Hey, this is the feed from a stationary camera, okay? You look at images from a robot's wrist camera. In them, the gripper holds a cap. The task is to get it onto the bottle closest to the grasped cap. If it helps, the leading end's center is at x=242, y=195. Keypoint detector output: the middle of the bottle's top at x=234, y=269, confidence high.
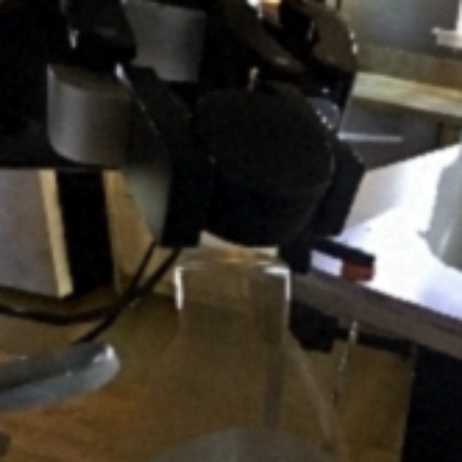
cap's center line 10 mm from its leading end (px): x=256, y=165
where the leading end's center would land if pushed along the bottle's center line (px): x=243, y=267
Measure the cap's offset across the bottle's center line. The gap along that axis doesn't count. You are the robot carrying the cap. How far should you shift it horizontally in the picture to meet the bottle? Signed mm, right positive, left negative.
-2 mm
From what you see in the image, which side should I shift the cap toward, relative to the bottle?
The left
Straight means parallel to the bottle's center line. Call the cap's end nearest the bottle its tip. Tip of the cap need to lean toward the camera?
Yes
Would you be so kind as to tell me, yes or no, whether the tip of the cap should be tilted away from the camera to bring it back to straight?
No
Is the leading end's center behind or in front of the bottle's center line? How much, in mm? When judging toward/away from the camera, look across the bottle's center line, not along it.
1 mm behind
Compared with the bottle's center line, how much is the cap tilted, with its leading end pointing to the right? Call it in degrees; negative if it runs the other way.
-15
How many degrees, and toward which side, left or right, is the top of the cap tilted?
15 degrees, right
